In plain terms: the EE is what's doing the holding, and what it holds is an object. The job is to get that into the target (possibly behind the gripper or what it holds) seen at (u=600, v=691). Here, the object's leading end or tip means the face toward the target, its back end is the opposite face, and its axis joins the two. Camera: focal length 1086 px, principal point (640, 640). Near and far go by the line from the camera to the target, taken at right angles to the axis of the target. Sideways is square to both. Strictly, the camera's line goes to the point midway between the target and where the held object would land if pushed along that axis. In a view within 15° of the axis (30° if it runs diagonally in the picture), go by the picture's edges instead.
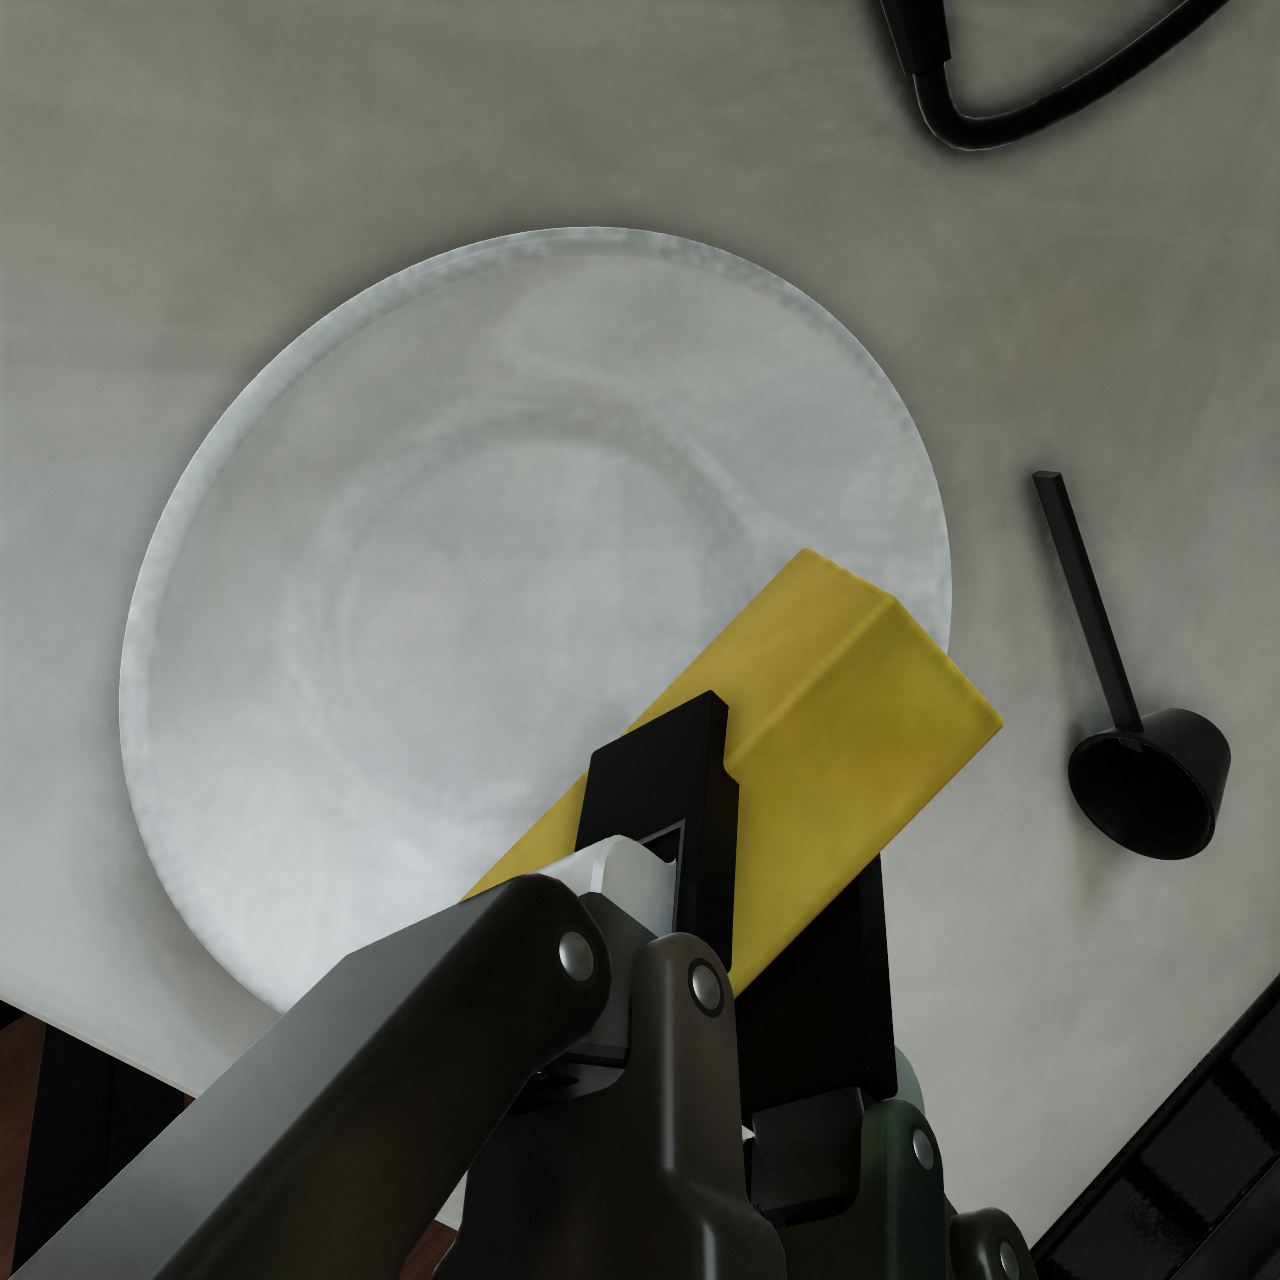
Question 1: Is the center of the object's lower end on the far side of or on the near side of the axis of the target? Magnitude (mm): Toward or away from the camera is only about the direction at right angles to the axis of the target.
14.7 mm to the far side
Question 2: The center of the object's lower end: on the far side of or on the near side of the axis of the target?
far side
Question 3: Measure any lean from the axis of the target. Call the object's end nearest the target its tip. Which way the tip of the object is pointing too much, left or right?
It points too much to the right.
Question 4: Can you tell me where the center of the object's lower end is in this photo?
(667, 799)
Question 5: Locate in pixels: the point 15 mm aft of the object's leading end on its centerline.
(702, 849)
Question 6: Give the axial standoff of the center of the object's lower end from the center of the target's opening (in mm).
12.5
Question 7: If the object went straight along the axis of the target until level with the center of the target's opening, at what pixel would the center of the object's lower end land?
(636, 765)
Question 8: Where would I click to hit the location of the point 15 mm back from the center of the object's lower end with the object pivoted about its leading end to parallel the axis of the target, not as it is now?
(709, 847)
